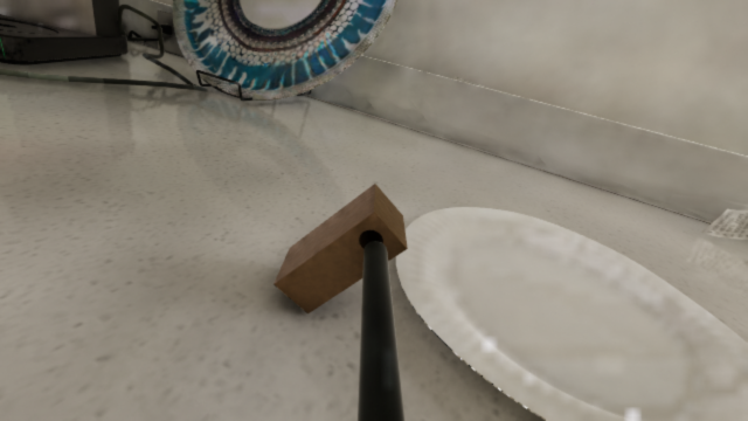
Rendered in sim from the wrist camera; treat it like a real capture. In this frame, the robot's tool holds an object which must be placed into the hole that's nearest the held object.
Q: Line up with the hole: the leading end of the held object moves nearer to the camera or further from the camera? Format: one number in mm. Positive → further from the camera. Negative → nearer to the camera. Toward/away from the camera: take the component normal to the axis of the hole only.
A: 1

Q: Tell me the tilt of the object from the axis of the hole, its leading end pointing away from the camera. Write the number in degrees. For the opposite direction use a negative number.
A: 7

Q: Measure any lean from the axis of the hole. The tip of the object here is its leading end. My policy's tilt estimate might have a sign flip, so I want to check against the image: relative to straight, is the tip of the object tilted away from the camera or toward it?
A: The tip is tilted away from the camera.

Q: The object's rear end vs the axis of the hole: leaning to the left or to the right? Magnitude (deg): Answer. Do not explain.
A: Right, 1°

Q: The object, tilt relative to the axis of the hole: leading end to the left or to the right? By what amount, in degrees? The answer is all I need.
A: Left, 1°
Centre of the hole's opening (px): (371, 240)
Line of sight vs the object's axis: 27°
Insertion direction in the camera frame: [0.02, -0.44, 0.90]
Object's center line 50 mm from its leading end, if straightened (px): (373, 347)
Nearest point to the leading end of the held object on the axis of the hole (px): (370, 252)
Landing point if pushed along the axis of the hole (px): (375, 239)
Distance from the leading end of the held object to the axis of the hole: 2 mm
